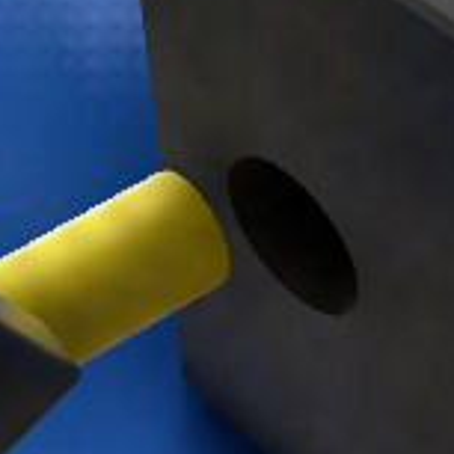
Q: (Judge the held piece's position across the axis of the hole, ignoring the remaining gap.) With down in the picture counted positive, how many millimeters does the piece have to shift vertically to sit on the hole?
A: 5.2 mm
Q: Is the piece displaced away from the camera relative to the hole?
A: Yes
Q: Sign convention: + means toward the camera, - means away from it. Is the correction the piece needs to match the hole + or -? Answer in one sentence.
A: The correction is +.
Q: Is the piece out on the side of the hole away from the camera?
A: Yes
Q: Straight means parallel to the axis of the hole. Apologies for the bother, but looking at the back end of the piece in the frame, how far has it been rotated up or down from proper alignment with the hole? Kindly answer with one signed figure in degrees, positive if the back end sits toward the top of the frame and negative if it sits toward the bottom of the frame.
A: +6°
